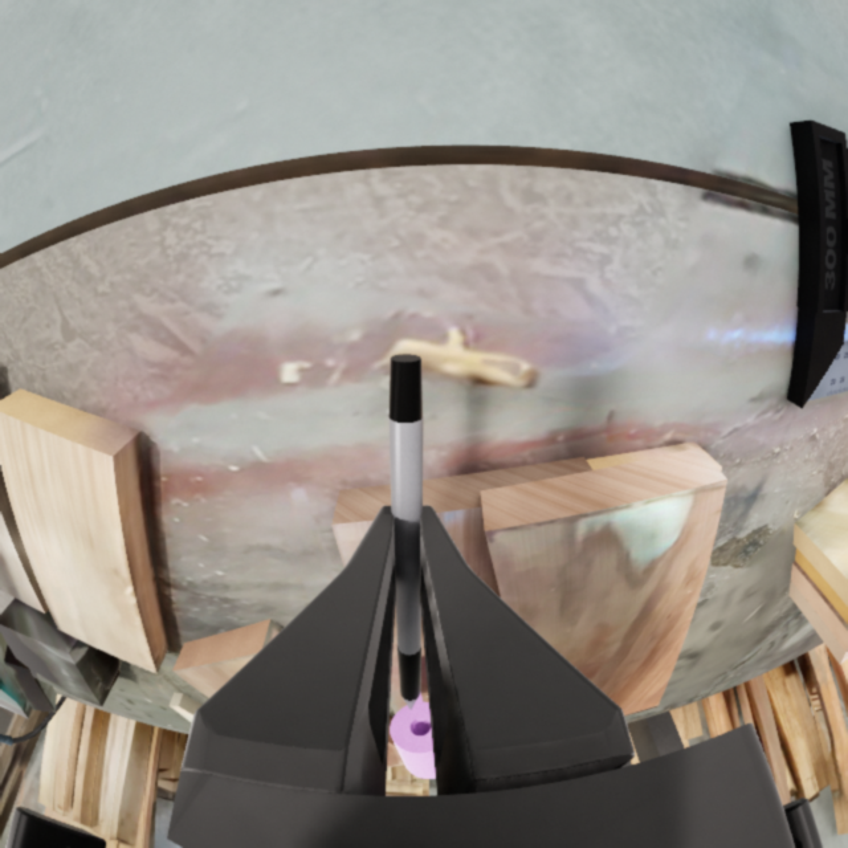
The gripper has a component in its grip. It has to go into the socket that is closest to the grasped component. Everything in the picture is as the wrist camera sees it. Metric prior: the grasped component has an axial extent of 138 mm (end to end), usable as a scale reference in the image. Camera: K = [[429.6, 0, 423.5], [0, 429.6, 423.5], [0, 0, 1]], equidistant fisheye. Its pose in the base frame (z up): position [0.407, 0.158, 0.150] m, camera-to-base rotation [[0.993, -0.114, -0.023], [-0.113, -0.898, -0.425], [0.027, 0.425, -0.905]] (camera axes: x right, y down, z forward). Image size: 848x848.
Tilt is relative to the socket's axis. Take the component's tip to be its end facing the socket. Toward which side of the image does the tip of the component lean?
Left
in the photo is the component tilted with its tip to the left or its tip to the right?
left
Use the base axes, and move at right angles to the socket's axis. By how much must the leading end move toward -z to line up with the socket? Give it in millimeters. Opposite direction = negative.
0
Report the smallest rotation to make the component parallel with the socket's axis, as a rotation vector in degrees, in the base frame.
[1, 0, 7]
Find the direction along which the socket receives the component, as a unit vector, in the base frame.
[0.00, -1.00, 0.00]
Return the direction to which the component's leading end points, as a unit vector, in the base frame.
[-0.12, -0.99, 0.02]
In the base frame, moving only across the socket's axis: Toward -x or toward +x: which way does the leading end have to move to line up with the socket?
+x
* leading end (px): [410, 708]
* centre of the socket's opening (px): [420, 726]
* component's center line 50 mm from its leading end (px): [409, 636]
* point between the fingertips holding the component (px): [407, 522]
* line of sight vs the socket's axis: 25.2 degrees
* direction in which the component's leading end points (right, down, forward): [-0.01, 0.91, 0.41]
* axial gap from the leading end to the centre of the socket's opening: 19 mm
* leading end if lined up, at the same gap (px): [414, 708]
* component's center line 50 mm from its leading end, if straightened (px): [389, 639]
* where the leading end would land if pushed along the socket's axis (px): [416, 727]
